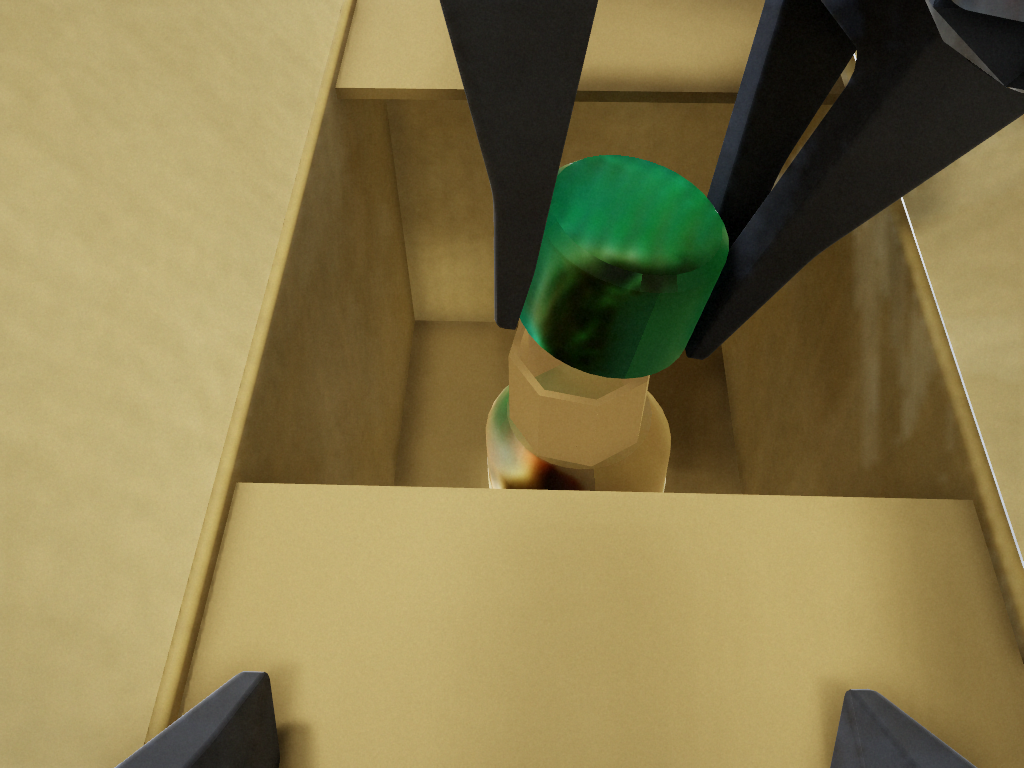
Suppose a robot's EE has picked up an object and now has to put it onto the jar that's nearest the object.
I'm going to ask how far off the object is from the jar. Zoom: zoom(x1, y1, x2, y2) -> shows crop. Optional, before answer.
zoom(390, 170, 750, 530)
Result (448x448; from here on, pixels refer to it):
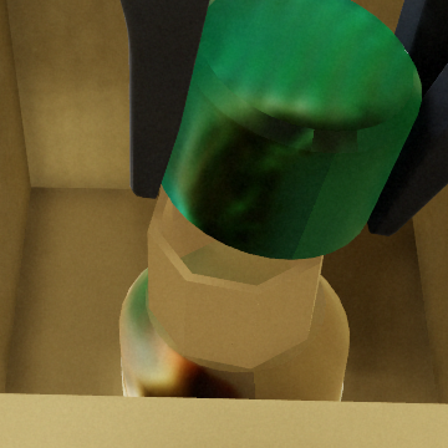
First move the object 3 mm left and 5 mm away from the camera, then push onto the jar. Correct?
No. That move goes the wrong way. Swing the object's back end 10.9° left, pivoting on its bottom. Move the object 3 mm left and 5 mm toward the camera. Then push it straight on.
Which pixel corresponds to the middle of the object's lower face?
[264, 173]
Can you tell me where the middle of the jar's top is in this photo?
[239, 219]
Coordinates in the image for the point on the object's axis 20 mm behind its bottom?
[304, 70]
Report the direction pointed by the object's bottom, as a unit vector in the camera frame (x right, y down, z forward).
[-0.18, 0.61, 0.77]
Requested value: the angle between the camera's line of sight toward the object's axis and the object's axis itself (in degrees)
45.4°
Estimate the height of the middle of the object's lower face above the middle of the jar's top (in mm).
5 mm
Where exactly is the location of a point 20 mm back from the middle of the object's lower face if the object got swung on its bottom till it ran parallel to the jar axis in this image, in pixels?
[275, 67]
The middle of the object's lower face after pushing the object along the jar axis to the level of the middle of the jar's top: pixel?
[262, 197]
